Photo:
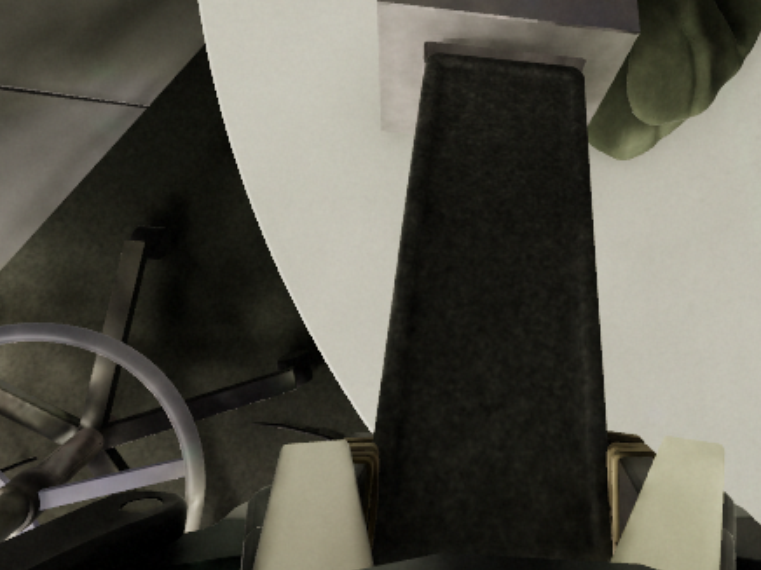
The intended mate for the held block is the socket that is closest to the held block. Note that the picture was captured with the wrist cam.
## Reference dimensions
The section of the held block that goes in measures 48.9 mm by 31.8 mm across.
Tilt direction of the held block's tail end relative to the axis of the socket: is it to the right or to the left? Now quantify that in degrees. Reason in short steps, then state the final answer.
Leading end at [501, 89]
50 mm back along its center line: [495, 232]
If it were straight, that would be at [495, 241]
The difference has a component of 0.1 px to the left
At about 3.61 px/mm, that's 0.1 / 3.61 = 0.0 mm
Its tail end leans asin(0.0 / 50) = 0° that way
Answer: 0°
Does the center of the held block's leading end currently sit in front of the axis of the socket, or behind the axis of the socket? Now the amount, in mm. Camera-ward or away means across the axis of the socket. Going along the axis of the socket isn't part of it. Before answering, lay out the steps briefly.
Leading end at [501, 89], socket at [500, 78]
Gap along the axis ≈ 6.0 mm
Pushed straight in, it lands at [501, 73]
Its miss has a component of 5.2 px toward the viewer
Scale that way ≈ 1.6 px/mm
Offset = 5.2 / 1.6 = 3.2 mm
Answer: In front, 3.2 mm
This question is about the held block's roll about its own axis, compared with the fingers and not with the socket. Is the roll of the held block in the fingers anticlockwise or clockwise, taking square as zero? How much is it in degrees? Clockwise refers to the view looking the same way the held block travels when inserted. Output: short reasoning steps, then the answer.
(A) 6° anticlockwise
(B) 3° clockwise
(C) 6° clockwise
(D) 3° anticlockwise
Across its leading end, its midline runs from [430, 81] to [570, 95]
Square in the fingers, that would run from [430, 86] to [571, 91]
So it's rolled about 6° clockwise
Answer: C
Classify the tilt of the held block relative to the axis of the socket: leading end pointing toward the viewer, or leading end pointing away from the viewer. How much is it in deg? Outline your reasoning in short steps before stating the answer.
If it were straight, the held block would be seen about 59° from end-on
It's seen about 52° from end-on
Its tail end leans 59 - 52 = 7° toward the viewer, so its leading end points away from the viewer
Answer: Away, 7°
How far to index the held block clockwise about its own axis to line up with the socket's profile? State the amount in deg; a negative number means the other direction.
+1
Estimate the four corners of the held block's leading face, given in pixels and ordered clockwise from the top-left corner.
[432, 49], [580, 64], [561, 123], [428, 111]
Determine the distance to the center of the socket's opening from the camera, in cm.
21.6 cm
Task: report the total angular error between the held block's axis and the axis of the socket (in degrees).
8°
